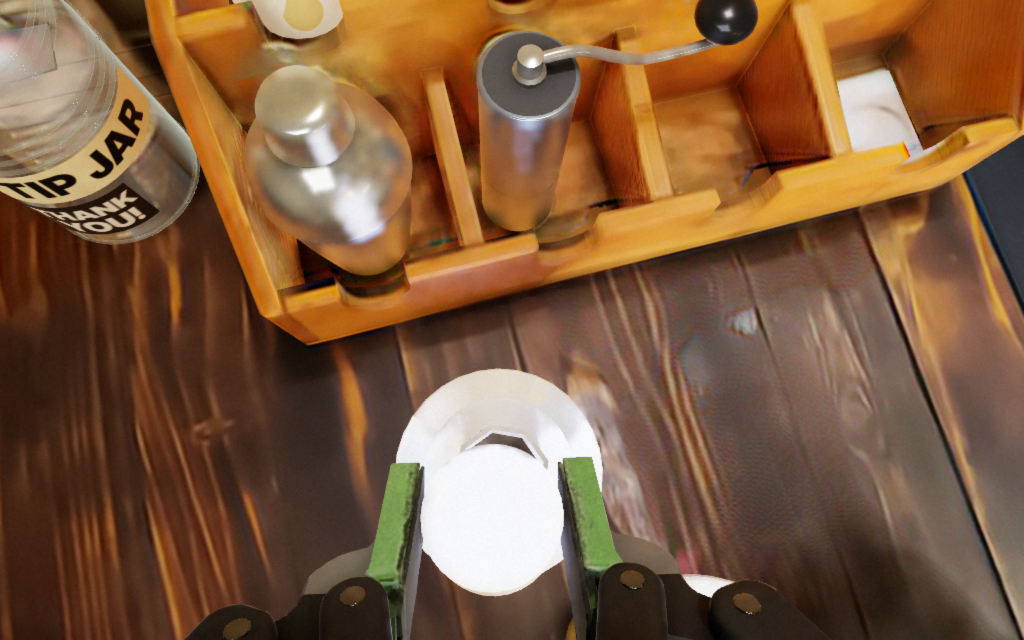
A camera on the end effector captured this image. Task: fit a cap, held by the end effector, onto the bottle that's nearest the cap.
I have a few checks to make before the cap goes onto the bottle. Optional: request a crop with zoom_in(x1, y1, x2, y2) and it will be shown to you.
zoom_in(300, 260, 680, 640)
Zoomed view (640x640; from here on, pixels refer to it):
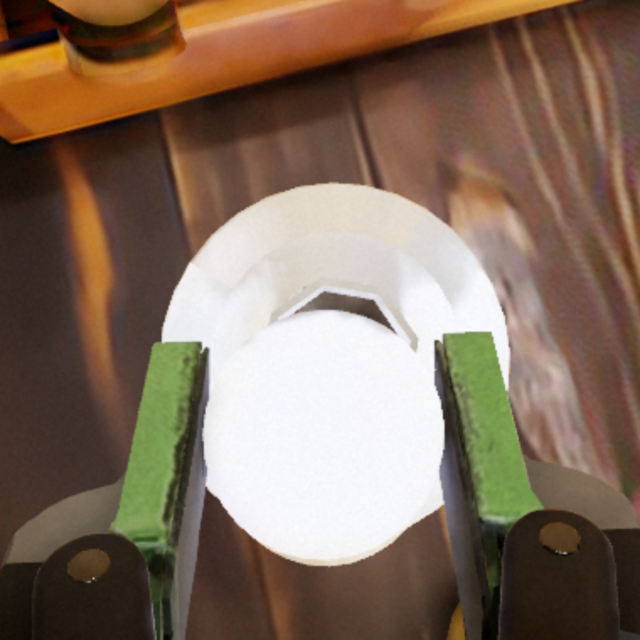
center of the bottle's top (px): (339, 357)
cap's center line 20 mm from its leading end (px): (323, 426)
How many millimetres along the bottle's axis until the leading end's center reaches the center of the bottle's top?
Unclear when looking along the axis: about 4 to 23 mm. A side view would help.
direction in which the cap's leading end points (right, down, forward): [0.00, 0.45, 0.90]
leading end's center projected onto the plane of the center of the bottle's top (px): (326, 440)
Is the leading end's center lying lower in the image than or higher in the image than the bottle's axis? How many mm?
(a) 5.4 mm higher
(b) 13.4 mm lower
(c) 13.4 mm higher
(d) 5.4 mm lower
b
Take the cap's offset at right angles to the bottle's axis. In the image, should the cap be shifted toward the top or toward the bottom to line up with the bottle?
Toward the top
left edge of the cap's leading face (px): (218, 448)
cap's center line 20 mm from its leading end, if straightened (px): (327, 461)
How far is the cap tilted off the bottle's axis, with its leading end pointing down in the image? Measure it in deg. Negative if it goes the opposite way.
13
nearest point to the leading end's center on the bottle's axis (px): (340, 358)
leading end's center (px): (326, 448)
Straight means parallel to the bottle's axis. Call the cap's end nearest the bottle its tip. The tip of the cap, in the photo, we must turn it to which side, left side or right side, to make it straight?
left
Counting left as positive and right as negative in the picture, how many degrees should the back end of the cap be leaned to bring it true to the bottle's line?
-2°
